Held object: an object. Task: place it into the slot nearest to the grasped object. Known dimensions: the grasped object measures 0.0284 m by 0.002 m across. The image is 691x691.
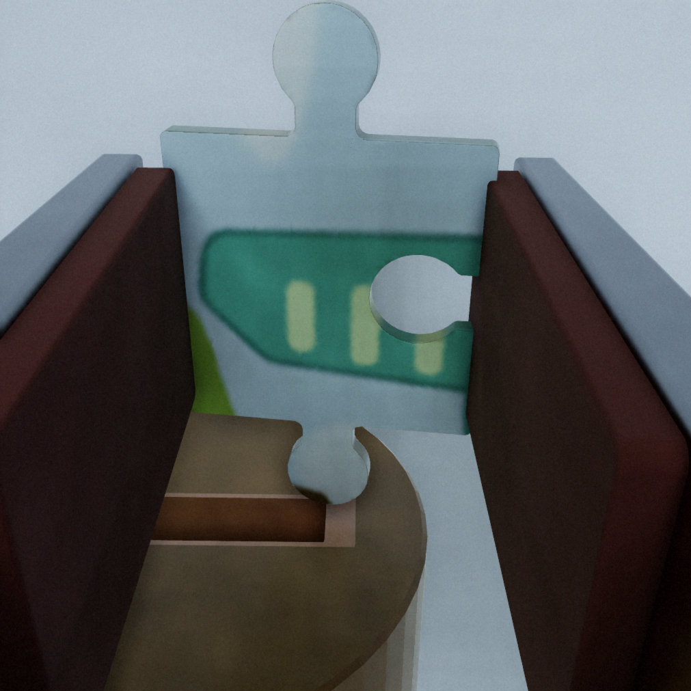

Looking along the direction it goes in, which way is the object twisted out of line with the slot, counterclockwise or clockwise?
It's twisted 7° clockwise out of line.
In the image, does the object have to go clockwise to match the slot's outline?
No.
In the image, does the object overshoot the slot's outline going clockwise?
Yes.
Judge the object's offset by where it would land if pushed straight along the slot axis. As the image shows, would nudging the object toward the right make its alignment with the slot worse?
Yes
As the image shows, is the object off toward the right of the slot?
Yes
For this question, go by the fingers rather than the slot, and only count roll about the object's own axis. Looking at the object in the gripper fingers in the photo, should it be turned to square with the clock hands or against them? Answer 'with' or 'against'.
against
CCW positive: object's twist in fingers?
-8°
